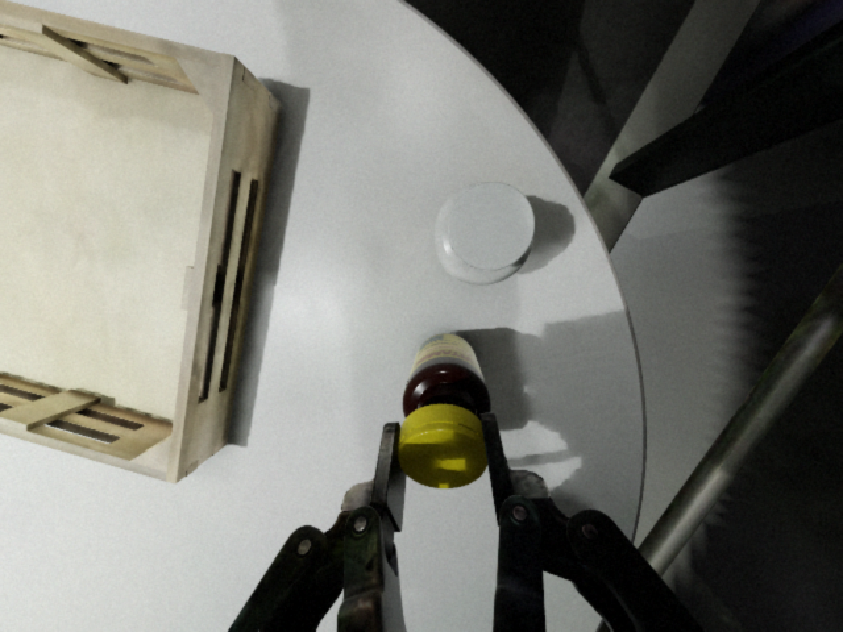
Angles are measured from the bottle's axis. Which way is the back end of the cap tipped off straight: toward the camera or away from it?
The back end is tipped away from the camera.
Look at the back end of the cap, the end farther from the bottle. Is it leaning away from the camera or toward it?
Away
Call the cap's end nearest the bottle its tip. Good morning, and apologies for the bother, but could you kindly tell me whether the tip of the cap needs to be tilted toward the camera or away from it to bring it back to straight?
Away
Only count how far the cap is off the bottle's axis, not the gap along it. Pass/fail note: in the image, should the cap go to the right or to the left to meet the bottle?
To the right
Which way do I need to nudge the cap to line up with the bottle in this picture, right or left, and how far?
Right, 2 mm
